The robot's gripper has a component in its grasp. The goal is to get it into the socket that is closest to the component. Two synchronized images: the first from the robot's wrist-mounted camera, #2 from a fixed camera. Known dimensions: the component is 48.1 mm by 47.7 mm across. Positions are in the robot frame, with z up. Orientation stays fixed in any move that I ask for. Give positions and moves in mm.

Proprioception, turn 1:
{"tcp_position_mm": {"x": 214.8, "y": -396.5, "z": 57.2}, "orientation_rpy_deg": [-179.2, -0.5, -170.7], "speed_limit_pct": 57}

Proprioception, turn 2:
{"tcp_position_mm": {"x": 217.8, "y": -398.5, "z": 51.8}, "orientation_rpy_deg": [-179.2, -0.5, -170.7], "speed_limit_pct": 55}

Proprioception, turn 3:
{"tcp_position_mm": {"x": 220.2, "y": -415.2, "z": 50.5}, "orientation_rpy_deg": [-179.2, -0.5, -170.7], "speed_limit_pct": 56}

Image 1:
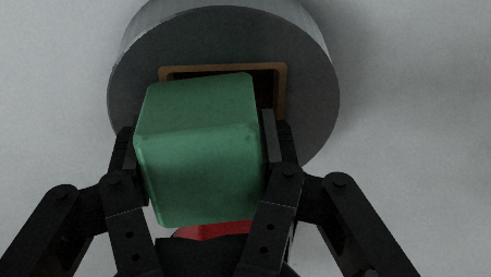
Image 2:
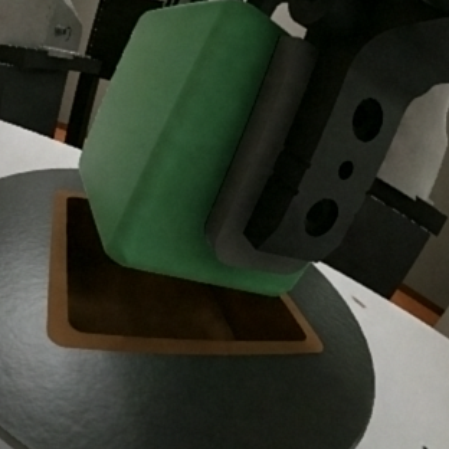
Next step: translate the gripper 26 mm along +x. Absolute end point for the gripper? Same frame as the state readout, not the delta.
{"x": 246.2, "y": -415.2, "z": 50.5}
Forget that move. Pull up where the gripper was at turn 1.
{"x": 214.8, "y": -396.5, "z": 57.2}
